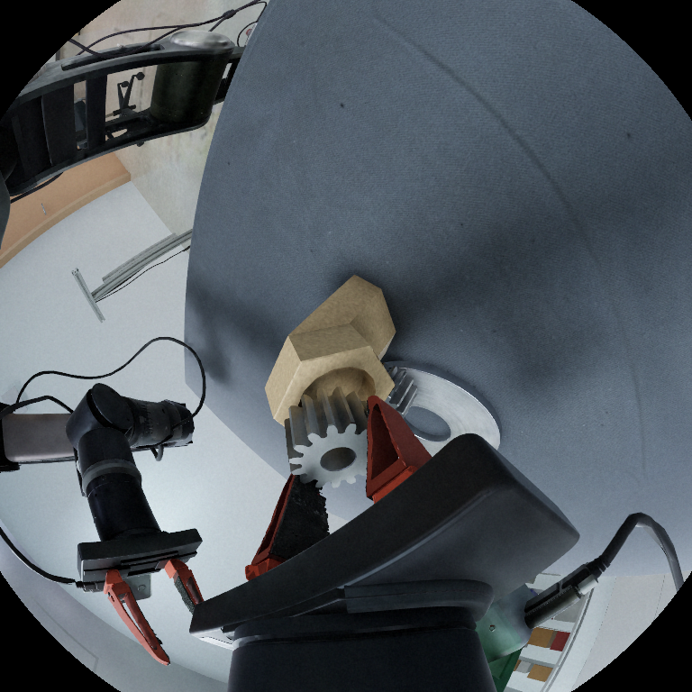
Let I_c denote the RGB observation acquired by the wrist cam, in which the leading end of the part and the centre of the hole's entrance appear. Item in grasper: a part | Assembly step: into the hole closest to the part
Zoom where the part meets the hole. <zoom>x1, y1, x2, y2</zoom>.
<zoom>200, 310, 390, 500</zoom>
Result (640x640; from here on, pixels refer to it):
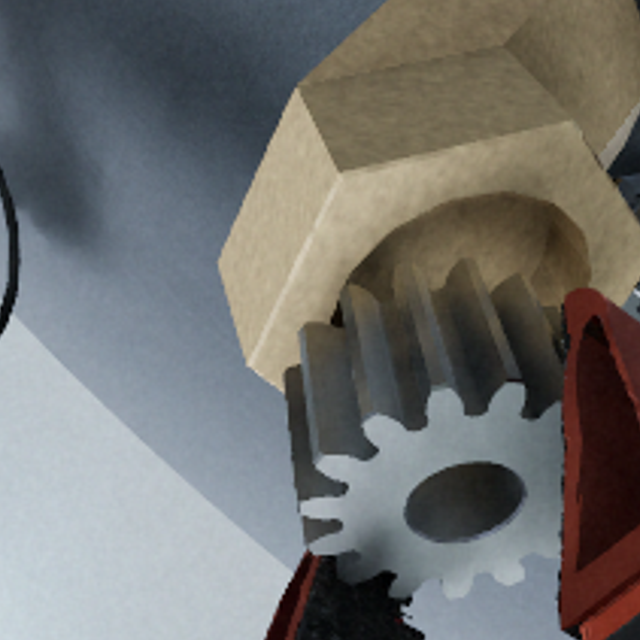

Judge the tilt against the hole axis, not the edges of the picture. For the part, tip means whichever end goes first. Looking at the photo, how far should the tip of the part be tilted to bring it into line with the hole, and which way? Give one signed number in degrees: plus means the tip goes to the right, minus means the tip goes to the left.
-8°

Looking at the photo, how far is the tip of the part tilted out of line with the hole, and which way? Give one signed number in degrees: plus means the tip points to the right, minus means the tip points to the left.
8°

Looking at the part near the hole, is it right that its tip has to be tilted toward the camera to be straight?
Yes

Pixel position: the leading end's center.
(429, 375)

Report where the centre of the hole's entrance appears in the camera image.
(466, 310)

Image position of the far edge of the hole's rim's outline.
(505, 387)

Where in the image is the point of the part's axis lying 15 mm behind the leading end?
(449, 448)

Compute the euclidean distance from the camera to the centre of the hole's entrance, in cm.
14.8 cm

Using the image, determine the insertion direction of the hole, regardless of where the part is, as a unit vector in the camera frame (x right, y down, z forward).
[-0.39, -0.48, 0.79]

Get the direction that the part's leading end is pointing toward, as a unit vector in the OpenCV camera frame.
[-0.23, -0.44, 0.87]

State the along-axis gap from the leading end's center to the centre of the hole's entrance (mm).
9

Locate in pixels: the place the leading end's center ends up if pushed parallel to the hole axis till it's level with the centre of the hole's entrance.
(408, 334)
